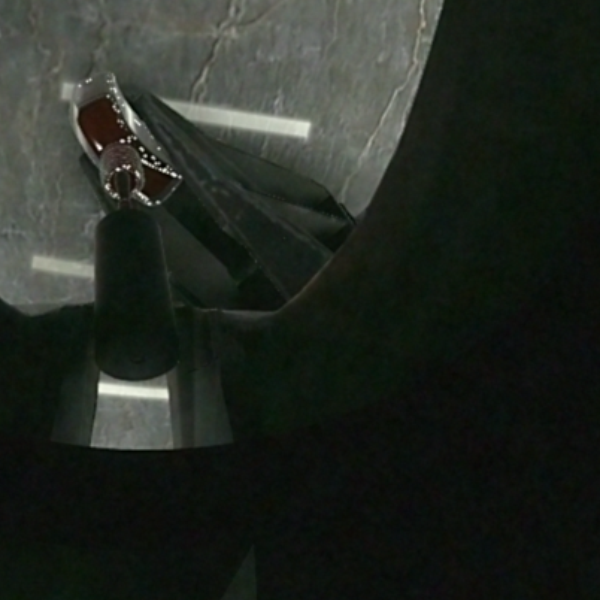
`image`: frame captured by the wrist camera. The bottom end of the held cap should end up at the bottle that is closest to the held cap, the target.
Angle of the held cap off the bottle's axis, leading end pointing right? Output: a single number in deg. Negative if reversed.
-1
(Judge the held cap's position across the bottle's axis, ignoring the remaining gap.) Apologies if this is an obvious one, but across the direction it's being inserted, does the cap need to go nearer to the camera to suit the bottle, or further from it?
further
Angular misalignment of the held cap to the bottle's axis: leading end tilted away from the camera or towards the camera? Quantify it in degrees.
Towards, 5°
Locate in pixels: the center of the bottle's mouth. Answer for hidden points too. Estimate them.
(122,182)
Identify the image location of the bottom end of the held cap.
(121,175)
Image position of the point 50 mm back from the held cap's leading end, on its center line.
(133,315)
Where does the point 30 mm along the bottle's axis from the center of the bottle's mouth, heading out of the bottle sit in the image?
(126,246)
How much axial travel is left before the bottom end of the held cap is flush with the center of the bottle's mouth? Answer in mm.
2 mm
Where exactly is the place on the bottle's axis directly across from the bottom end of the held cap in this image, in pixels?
(123,185)
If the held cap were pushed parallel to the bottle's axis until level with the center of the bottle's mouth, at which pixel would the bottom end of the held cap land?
(121,172)
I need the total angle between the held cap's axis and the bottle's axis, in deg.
5°
